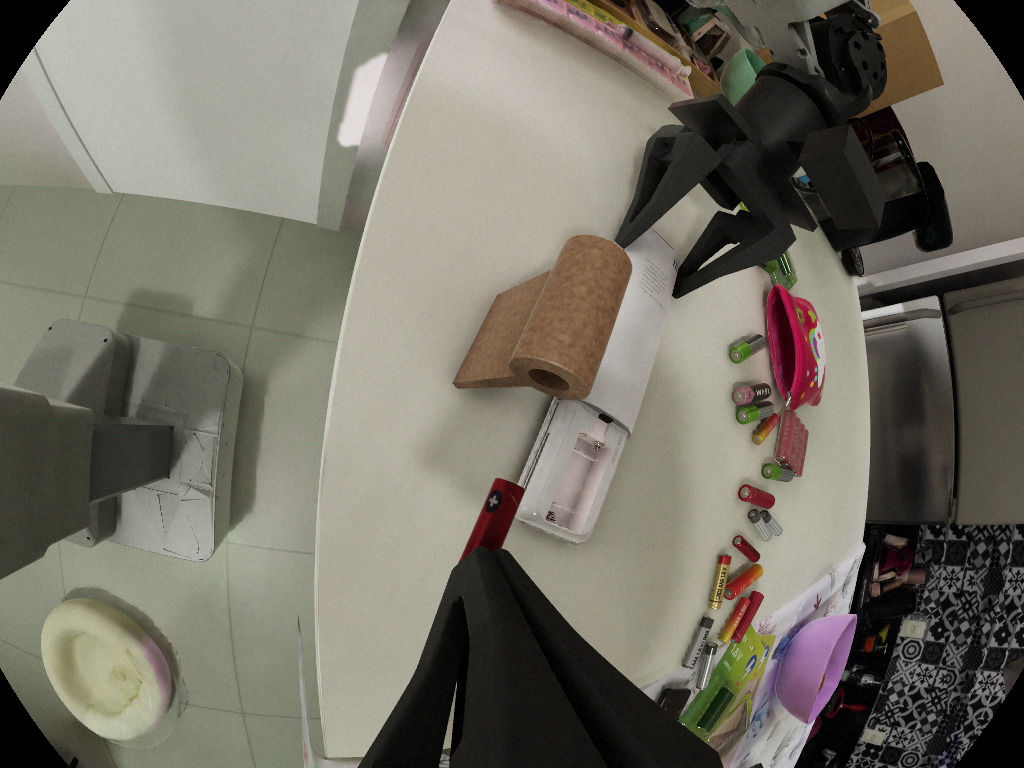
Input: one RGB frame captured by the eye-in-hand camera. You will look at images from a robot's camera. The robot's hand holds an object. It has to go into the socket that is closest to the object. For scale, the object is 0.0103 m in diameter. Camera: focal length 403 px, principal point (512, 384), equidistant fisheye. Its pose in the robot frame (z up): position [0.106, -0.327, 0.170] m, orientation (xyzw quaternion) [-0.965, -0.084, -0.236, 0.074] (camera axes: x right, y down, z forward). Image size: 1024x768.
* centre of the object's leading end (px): (511, 480)
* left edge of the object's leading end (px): (496, 473)
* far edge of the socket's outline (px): (545, 387)
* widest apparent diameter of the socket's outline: 44 px
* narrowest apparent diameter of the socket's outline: 16 px
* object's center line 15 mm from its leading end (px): (493, 525)
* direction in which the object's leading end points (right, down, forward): [0.38, -0.86, 0.33]
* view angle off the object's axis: 83.3 degrees
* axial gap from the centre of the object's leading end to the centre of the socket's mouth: 32.6 mm
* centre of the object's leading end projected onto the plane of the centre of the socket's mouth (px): (550, 387)
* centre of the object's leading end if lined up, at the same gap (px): (507, 476)
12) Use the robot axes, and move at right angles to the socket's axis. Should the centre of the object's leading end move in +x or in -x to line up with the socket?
-x
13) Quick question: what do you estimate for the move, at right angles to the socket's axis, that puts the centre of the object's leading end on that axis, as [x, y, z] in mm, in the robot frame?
[-3.6, 1.2, 3.8]
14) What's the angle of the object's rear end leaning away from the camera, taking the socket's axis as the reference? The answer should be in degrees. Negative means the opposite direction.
-1.3
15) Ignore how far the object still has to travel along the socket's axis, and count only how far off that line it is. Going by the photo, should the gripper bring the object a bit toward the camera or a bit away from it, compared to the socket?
A bit toward the camera, 5.2 mm.
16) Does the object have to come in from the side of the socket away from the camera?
Yes
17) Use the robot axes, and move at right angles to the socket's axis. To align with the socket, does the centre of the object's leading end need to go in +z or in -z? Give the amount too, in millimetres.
3.8 mm +z
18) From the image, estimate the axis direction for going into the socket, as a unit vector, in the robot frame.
[0.31, 0.95, 0.00]
